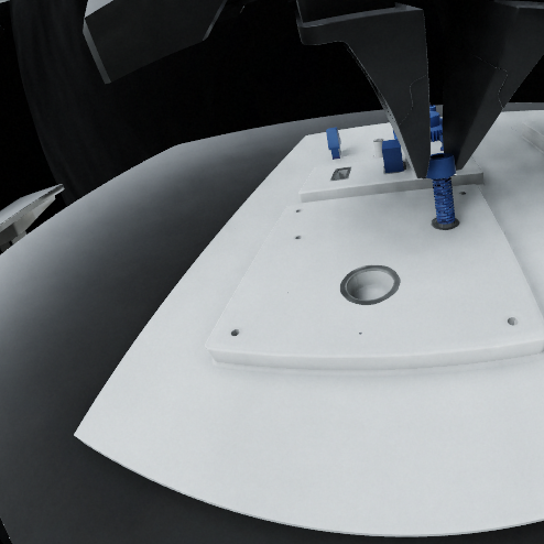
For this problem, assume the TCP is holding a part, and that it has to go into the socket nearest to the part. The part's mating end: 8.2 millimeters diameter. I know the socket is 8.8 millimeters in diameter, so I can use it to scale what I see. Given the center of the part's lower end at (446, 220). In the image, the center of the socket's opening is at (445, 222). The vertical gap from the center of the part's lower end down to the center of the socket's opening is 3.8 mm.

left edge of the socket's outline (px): (435, 223)
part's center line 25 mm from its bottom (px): (438, 163)
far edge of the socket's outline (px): (444, 217)
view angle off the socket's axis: 60 degrees
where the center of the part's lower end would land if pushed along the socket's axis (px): (446, 228)
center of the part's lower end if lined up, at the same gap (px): (444, 215)

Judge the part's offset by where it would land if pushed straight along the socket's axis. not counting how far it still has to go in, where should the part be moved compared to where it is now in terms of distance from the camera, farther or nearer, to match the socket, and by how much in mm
farther, 4.6 mm

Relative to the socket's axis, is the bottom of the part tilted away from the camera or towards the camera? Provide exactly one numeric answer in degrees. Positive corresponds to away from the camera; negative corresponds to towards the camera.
-7

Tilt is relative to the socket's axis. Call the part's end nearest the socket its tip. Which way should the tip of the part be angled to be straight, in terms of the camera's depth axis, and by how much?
Away from the camera, 7°

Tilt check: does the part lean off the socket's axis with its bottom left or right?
right
